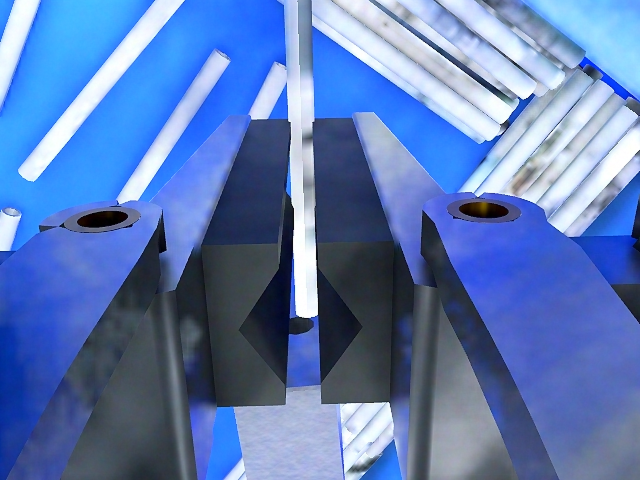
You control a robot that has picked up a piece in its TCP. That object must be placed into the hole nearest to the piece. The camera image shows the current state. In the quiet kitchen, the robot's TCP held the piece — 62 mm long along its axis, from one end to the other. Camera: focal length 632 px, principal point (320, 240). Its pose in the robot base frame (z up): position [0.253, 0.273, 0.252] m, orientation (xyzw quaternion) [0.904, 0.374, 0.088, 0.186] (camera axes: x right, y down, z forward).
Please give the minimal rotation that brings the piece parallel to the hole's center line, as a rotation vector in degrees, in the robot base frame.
[1, 2, 4]
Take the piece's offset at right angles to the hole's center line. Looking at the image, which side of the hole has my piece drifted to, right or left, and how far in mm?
Right, 2.5 mm
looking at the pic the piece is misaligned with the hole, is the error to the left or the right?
to the right
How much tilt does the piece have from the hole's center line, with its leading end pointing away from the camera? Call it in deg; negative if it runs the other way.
-2
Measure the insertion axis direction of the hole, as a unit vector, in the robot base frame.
[0.77, -0.64, 0.00]
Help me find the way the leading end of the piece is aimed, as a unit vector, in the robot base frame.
[0.73, -0.69, 0.04]
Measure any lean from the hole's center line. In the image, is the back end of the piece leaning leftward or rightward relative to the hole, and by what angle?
Rightward, 4°
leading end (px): (307, 312)
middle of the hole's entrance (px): (296, 325)
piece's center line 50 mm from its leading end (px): (298, 63)
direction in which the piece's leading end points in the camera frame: [0.02, 0.93, 0.37]
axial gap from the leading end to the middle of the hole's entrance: 3.2 mm
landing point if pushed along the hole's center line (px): (309, 325)
